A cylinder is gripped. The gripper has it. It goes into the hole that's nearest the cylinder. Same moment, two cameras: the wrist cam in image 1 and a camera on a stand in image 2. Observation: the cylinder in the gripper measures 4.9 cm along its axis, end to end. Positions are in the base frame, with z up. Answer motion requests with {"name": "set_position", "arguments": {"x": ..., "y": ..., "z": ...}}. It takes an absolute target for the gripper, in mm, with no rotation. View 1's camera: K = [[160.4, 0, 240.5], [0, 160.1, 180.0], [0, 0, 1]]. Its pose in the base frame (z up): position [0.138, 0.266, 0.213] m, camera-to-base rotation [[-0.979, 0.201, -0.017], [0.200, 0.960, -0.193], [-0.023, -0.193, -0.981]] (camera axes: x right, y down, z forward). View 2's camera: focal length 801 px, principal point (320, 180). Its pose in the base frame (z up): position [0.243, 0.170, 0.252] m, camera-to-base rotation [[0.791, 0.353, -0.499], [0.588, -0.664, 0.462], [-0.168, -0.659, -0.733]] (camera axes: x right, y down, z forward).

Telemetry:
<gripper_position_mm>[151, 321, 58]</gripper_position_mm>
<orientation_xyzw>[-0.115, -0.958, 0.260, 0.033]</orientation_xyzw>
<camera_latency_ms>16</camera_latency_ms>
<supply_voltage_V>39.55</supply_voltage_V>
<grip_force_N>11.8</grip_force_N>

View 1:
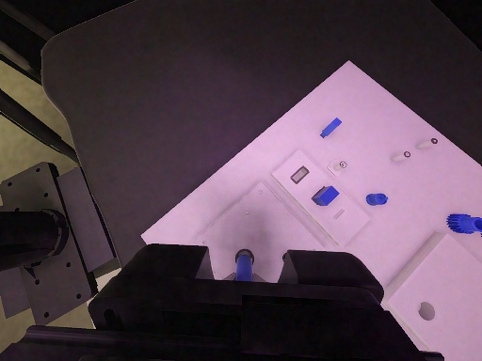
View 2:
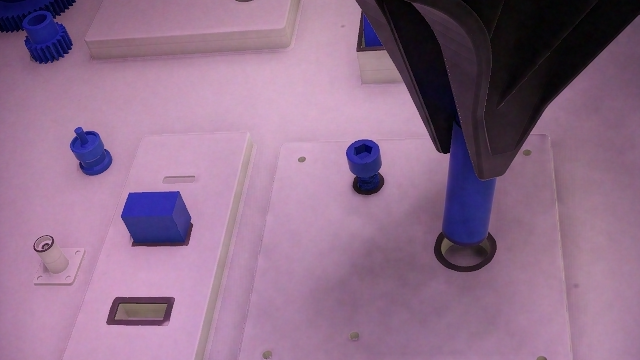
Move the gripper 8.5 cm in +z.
{"name": "set_position", "arguments": {"x": 151, "y": 321, "z": 143}}
